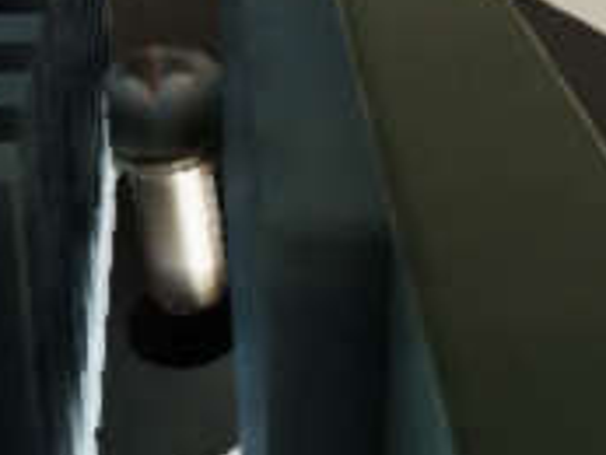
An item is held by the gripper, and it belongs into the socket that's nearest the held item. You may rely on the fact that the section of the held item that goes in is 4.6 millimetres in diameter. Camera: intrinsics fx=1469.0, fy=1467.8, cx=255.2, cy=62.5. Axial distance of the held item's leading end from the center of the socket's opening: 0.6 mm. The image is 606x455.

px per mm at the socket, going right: 17.2
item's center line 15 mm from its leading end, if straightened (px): (154, 90)
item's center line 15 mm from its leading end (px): (156, 88)
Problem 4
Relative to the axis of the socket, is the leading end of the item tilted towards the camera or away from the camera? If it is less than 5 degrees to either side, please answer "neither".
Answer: neither
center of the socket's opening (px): (186, 321)
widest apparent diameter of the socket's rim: 125 px
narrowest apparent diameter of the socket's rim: 90 px
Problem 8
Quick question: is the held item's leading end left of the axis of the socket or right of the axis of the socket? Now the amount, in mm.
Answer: right, 0.5 mm
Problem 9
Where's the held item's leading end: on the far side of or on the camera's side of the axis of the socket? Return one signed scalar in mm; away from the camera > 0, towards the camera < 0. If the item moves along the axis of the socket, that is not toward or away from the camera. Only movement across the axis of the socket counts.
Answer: 2.0
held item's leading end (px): (189, 288)
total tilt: 1 degree
